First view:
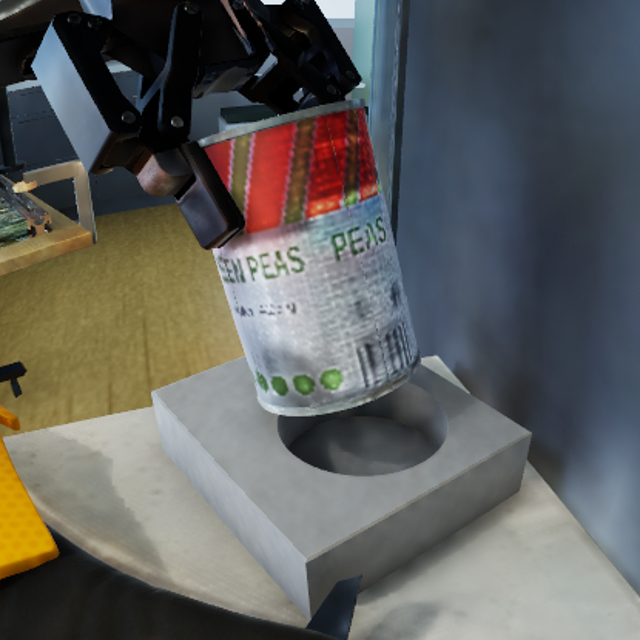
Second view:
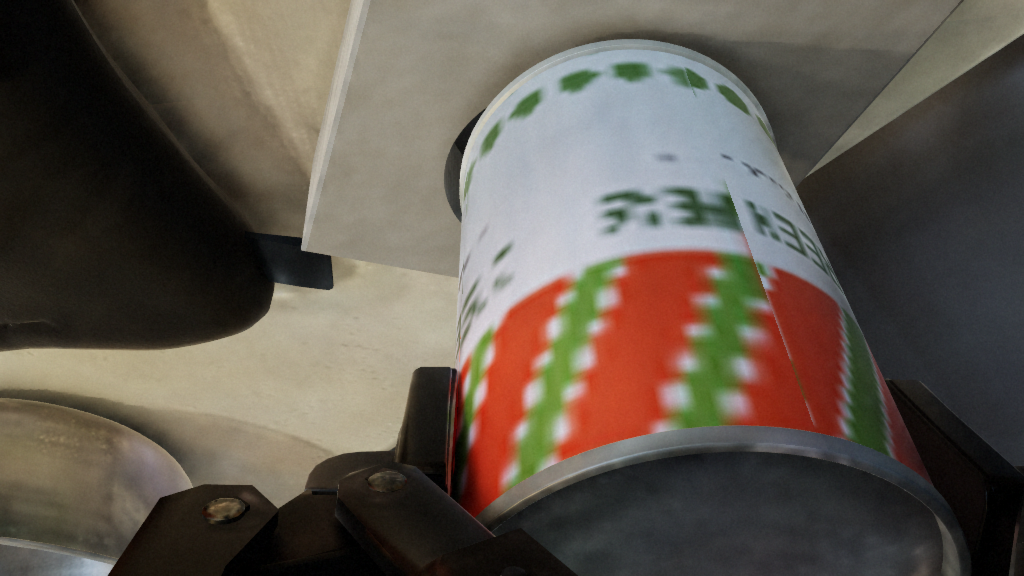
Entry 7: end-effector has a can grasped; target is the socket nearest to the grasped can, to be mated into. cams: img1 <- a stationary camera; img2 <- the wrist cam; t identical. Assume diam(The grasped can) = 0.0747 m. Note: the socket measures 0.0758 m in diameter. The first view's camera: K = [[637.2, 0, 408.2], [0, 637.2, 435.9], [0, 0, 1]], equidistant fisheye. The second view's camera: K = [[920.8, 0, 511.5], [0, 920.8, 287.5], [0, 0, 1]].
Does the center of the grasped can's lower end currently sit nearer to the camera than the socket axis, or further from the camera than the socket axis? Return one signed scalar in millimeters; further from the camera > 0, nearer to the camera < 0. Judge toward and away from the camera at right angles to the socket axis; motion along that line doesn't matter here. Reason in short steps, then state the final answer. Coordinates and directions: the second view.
The second view: leading end at [617, 187], socket at [589, 182]
The first view: leading end at [338, 374], socket at [363, 419]
Let g be the gap along the axis, d the offset away from the second view's camera, and s the offset to the right in the second view
s ≈ 6.7 mm
In the second view it looks 1.9 mm out along the axis: 0.76 g + 0.65 d - 0.01 s = 1.9
In the first view it looks 19.8 mm out along the axis: 0.81 g - 0.24 d + 0.54 s = 19.8
Solving: g = 15.5 mm, d = -15.1 mm
Final answer: -15.1
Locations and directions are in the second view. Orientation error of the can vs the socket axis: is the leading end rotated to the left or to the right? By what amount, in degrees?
left, 2°
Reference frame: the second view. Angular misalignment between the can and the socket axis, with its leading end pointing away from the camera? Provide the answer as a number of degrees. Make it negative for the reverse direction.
+17
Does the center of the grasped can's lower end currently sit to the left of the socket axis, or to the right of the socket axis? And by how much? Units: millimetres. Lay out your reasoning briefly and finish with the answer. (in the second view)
Leading end at [617, 187], socket at [589, 182]
Gap along the axis ≈ 15.5 mm
Pushed straight in, it lands at [611, 139]
Its miss has a component of 26.6 px to the right
Scale that way ≈ 3.95 px/mm
Offset = 26.6 / 3.95 = 6.7 mm
Final answer: right, 6.7 mm
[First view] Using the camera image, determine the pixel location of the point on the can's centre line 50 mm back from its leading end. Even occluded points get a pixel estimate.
[309, 267]
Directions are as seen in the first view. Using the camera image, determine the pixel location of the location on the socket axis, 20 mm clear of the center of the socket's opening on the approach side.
[363, 381]
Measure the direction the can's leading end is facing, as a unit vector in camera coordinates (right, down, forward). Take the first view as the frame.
[0.20, 0.85, 0.48]
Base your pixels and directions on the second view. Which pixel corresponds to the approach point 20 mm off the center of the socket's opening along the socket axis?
[594, 243]
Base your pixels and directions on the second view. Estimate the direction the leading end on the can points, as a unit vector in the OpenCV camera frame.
[-0.01, -0.63, 0.78]
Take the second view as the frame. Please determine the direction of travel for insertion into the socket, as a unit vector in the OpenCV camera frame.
[-0.02, -0.82, 0.57]
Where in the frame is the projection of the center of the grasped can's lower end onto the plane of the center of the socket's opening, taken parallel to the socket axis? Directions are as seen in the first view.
[339, 403]
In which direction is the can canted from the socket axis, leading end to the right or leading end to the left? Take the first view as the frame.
right
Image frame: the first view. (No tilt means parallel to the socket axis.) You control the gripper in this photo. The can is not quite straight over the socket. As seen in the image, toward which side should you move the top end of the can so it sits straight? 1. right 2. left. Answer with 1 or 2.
1
